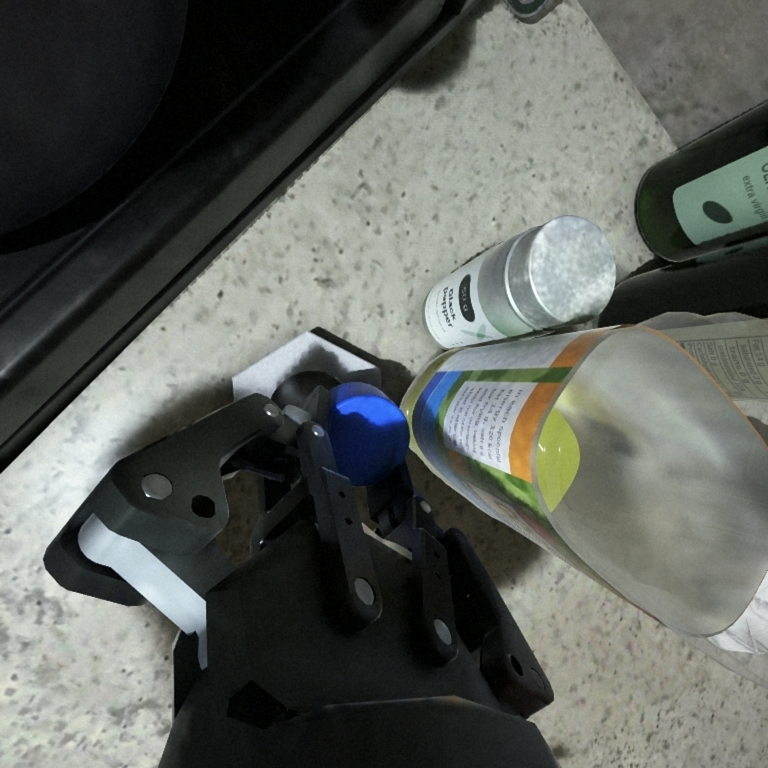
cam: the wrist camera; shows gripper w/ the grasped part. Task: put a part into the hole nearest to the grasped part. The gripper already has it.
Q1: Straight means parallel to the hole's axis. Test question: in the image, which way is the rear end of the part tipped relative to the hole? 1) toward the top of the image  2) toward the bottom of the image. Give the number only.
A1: 2

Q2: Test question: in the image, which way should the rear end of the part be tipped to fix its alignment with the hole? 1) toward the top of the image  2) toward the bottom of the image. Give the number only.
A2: 1

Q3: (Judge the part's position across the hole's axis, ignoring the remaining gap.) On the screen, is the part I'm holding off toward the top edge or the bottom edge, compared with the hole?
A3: bottom

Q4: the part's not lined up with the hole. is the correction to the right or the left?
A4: to the left
